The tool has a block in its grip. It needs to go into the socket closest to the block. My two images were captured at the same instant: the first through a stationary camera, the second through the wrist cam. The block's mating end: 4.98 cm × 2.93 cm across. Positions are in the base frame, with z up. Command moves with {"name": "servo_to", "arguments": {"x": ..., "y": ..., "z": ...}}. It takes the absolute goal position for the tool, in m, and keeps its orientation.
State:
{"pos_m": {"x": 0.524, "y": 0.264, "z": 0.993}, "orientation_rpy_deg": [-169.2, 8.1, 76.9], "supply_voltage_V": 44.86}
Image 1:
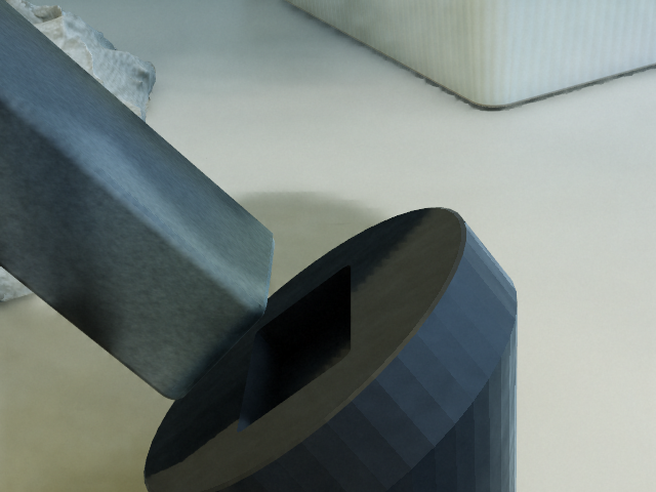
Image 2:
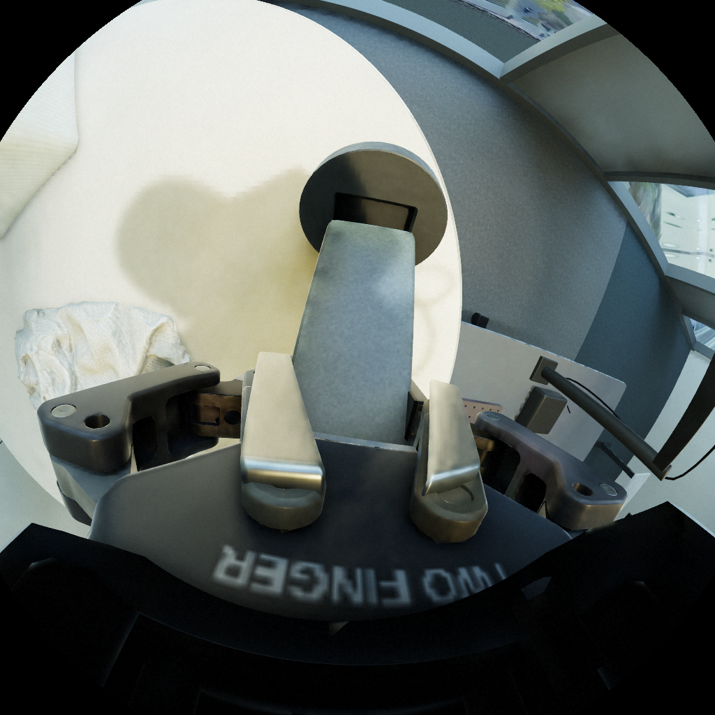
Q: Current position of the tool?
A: {"x": 0.524, "y": 0.264, "z": 0.993}

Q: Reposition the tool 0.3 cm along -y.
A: {"name": "servo_to", "arguments": {"x": 0.524, "y": 0.261, "z": 0.993}}
